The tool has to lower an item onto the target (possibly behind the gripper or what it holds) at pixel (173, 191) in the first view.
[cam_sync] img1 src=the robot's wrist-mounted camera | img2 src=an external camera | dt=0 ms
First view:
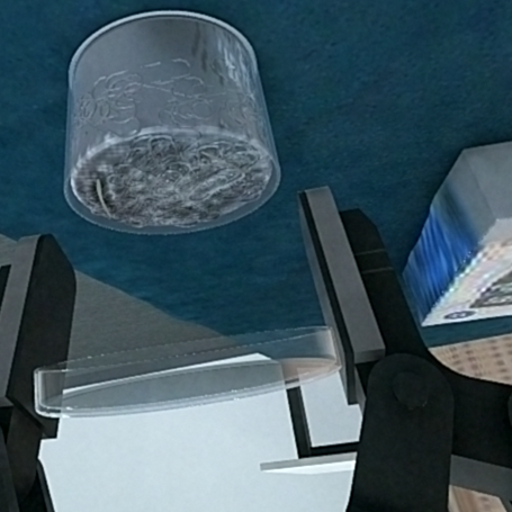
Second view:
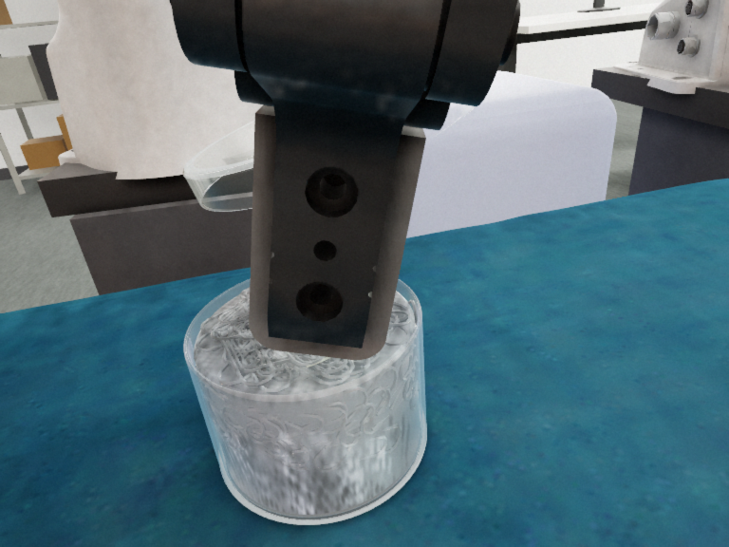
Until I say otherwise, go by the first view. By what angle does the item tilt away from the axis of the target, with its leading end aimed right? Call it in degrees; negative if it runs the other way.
-3.0
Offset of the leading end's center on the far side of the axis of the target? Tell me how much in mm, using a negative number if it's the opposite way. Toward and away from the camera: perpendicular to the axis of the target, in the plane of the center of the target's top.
-13
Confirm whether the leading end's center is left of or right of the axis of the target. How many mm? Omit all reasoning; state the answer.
0 mm
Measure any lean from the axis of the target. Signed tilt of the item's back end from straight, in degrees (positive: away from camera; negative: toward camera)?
+15.1°
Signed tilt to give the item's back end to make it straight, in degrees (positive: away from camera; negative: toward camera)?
-15.1°
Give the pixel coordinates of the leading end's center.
(184,347)
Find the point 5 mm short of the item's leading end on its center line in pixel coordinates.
(188,374)
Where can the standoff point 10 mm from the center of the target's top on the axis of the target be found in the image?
(176,226)
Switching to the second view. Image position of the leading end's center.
(337,140)
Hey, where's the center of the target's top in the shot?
(303,314)
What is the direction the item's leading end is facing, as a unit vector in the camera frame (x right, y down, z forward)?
[0.35, 0.83, 0.44]
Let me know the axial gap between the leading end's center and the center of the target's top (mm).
42
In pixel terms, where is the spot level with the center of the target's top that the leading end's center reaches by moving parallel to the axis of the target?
(356,315)
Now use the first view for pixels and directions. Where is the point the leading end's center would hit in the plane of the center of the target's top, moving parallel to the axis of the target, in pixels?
(169,166)
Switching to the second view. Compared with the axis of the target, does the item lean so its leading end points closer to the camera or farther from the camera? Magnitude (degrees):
2.2 deg closer
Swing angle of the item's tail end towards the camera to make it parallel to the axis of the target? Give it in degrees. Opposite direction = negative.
2.2
